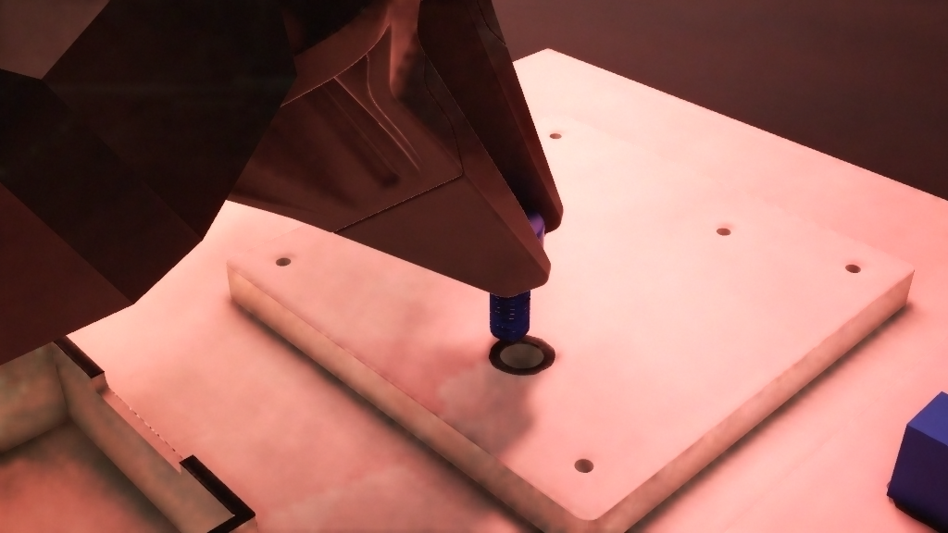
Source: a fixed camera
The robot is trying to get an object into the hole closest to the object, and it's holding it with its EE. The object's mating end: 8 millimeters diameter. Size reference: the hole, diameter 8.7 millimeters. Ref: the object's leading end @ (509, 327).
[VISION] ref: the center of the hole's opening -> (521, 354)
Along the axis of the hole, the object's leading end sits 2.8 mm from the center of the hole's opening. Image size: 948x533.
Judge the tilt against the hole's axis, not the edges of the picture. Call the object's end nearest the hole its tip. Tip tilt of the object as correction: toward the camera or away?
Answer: As correction, the tip should be tilted 10° toward the camera.
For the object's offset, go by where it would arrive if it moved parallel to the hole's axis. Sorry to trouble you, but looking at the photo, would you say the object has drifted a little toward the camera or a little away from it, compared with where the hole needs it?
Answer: away
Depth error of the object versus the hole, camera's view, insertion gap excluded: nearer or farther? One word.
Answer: farther
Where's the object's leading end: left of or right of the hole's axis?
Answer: left
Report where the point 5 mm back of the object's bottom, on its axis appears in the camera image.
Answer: (509, 310)
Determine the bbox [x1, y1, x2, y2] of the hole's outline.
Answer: [499, 341, 543, 368]
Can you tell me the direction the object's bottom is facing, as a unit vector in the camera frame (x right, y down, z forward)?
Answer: [0.02, 0.73, 0.69]
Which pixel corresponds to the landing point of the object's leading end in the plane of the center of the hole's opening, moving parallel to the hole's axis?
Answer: (509, 338)
